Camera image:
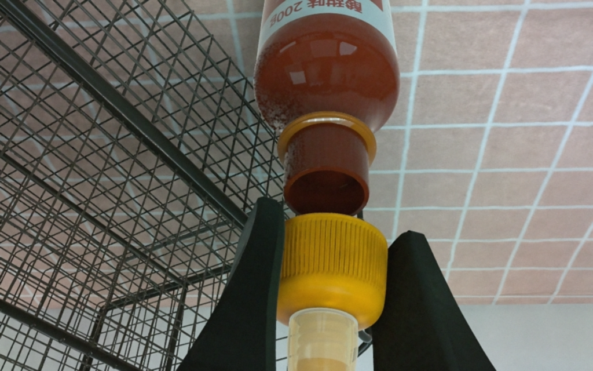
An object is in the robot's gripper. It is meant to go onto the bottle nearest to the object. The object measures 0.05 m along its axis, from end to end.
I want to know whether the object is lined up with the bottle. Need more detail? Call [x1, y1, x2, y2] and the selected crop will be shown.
[180, 51, 500, 371]
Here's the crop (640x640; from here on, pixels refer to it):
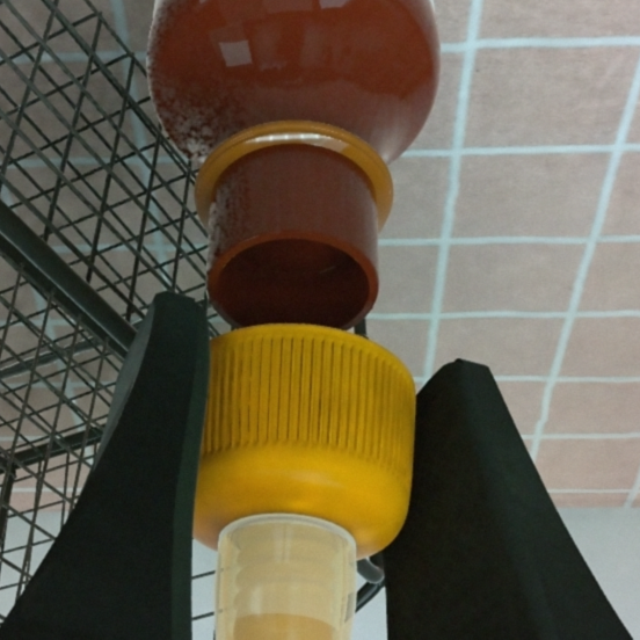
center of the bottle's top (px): (292, 291)
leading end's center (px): (294, 388)
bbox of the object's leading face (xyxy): [176, 321, 414, 443]
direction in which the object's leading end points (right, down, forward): [0.07, -0.80, 0.60]
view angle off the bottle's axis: 49.5°
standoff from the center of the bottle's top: 12 mm
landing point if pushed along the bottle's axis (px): (294, 317)
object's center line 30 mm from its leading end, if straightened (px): (294, 599)
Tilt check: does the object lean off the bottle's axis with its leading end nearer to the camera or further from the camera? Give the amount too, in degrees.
nearer, 4.6°
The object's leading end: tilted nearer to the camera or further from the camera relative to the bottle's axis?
nearer
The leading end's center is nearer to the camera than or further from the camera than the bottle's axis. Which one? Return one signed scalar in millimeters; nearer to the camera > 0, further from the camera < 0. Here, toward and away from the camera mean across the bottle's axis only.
-6
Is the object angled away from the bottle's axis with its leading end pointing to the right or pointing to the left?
right
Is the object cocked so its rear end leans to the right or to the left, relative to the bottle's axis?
left
